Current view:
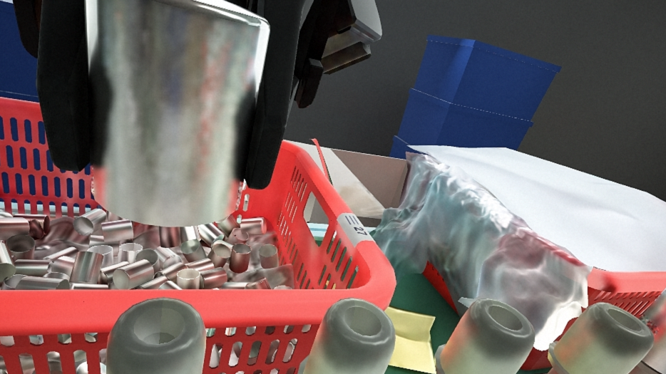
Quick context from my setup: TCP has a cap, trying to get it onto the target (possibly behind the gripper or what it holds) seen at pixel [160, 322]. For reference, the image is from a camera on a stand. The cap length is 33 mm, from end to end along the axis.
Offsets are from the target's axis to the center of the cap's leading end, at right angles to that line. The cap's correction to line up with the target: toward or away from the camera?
Toward
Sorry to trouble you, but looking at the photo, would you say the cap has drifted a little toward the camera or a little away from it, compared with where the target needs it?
away
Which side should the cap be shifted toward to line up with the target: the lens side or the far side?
the lens side
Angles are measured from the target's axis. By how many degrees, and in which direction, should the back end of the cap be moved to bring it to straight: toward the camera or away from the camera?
2°, away from the camera
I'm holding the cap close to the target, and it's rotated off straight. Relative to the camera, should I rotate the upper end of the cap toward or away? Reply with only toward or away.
away
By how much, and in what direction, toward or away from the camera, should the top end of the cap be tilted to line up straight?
2° away from the camera
